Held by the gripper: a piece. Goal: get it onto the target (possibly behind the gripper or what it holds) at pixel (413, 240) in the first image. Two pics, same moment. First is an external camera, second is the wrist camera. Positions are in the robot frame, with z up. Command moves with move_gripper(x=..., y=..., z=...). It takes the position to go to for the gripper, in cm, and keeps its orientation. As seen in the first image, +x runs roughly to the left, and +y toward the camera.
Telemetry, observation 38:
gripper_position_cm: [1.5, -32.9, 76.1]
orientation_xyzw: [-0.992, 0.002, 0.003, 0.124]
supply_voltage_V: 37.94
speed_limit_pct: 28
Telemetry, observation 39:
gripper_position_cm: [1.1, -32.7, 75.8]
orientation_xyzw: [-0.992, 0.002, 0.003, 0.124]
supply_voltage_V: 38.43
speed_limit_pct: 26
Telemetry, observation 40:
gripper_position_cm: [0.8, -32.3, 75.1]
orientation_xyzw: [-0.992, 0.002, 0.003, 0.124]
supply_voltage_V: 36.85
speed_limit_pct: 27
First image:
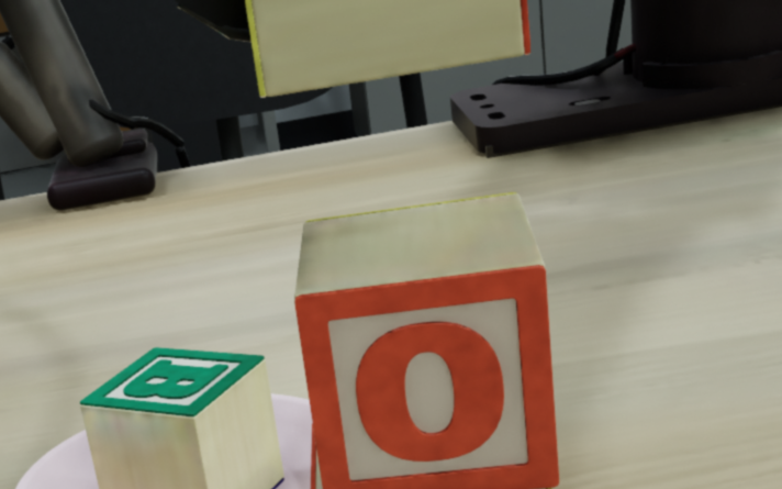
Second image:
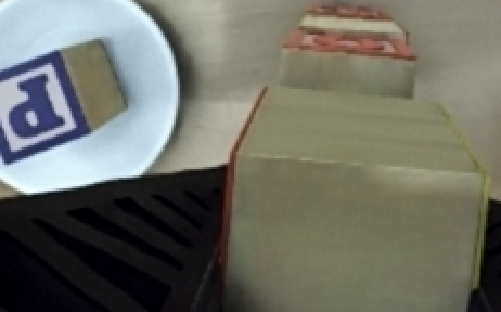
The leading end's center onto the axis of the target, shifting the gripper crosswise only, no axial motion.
move_gripper(x=0.8, y=-32.0, z=75.1)
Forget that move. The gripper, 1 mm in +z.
move_gripper(x=0.8, y=-32.3, z=75.2)
